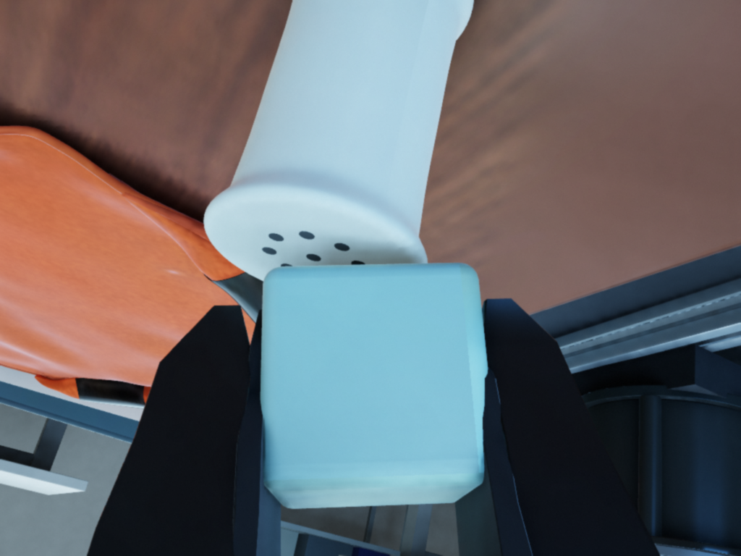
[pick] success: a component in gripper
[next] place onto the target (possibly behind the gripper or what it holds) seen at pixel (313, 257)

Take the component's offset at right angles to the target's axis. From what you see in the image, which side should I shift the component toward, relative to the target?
The left
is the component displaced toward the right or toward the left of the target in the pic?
toward the right
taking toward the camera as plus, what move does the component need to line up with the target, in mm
+1.3 mm
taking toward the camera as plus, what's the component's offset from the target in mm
-1.3 mm
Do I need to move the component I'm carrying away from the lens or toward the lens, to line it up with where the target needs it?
I need to move it toward the lens.
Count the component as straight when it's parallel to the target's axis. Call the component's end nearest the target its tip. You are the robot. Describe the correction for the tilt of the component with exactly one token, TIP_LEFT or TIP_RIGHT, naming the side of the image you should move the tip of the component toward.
TIP_RIGHT
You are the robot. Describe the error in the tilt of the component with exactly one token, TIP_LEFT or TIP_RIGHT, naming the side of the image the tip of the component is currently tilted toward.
TIP_LEFT
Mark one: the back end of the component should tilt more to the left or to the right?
left
